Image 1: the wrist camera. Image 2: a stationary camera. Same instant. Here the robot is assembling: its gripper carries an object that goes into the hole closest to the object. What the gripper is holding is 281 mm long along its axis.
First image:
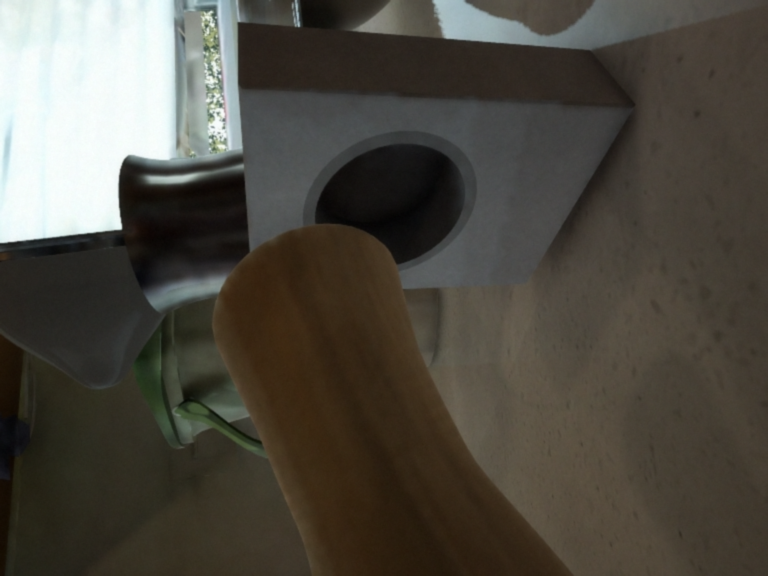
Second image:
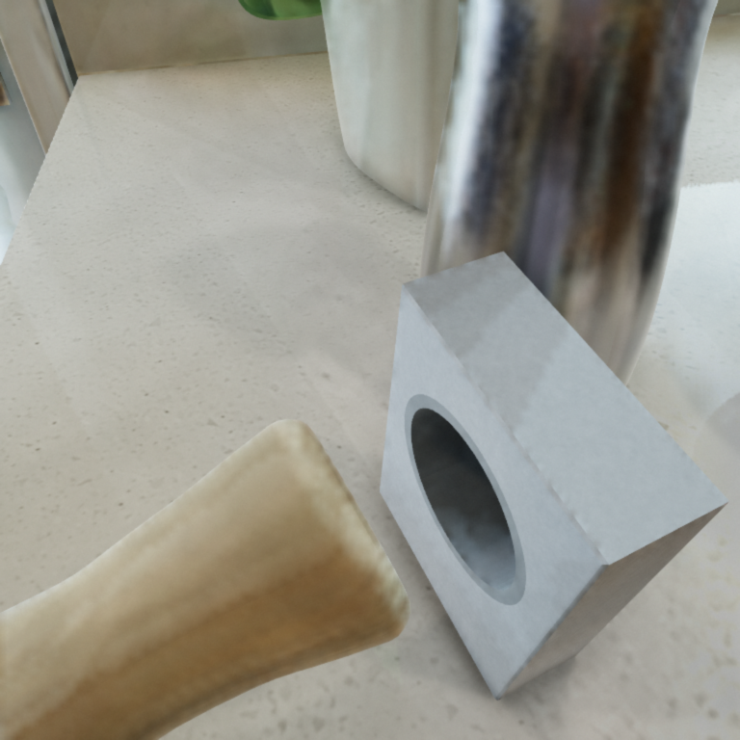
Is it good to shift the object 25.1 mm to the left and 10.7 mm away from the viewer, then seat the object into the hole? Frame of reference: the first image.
Not yet. That move goes the wrong way. Swing the object's rear end 13.7° to the left, pivoting on its leading end. Move the object 25.1 mm to the right and 10.7 mm away from the viewer. Then guide it straight in.
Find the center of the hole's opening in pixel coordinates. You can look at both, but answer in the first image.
(390, 213)
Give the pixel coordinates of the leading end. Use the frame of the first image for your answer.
(302, 291)
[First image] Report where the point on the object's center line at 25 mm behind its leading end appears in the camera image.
(342, 383)
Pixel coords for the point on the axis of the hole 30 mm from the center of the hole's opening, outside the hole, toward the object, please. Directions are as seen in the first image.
(413, 299)
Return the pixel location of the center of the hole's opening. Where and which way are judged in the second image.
(457, 497)
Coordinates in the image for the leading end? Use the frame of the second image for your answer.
(358, 509)
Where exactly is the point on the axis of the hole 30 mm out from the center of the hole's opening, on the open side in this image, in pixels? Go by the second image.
(344, 548)
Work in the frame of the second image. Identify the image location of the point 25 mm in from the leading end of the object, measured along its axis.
(242, 581)
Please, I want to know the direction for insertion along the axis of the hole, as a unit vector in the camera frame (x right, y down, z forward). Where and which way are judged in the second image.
[0.90, -0.32, 0.31]
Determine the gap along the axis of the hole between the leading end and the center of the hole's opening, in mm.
29.5
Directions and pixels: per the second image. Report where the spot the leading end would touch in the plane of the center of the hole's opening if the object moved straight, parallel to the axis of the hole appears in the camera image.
(488, 453)
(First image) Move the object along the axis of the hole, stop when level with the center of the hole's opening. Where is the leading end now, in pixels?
(293, 201)
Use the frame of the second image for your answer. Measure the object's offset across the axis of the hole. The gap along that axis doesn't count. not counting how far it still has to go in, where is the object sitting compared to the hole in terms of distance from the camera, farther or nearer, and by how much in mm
nearer, 26.6 mm
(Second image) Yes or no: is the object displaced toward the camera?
Yes
